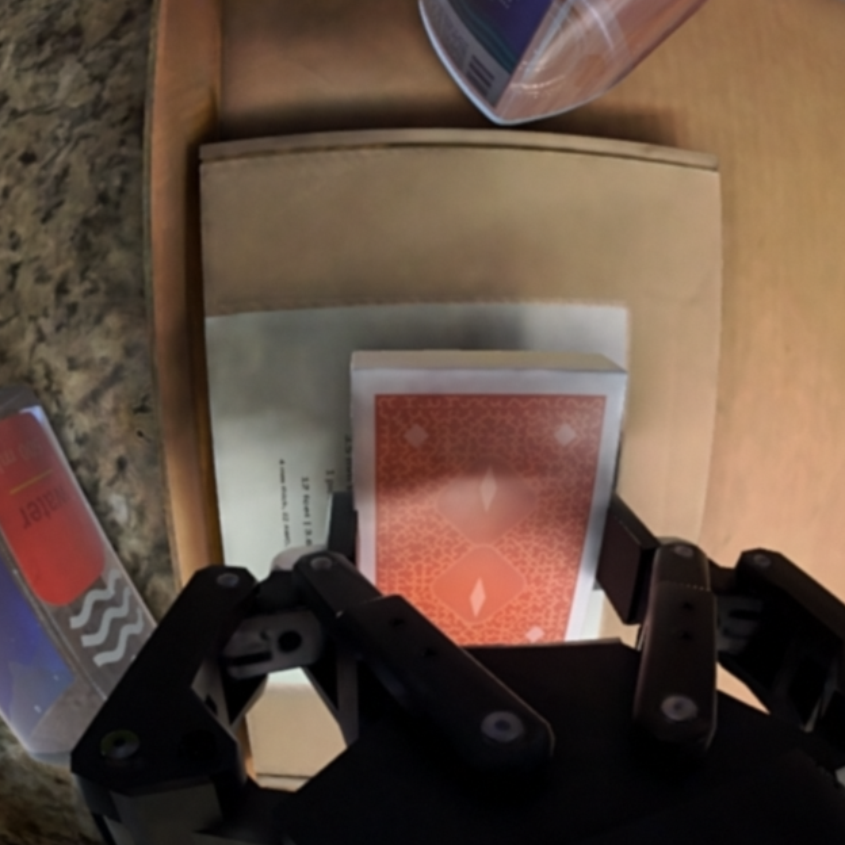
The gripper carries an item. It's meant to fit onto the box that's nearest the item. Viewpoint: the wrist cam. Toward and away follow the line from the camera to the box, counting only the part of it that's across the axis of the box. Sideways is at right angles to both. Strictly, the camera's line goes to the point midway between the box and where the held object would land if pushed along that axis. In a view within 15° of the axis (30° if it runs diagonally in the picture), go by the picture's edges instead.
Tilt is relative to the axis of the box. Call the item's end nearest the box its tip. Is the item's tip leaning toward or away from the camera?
It's leaning toward the camera.
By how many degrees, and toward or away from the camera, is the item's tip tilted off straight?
9 degrees, toward the camera.
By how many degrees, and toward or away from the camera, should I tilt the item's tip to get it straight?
9 degrees, away from the camera.
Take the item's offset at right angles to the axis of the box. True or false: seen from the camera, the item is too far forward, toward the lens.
True
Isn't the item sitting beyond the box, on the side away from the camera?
No
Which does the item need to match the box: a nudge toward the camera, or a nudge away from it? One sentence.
It needs a nudge away from the camera.
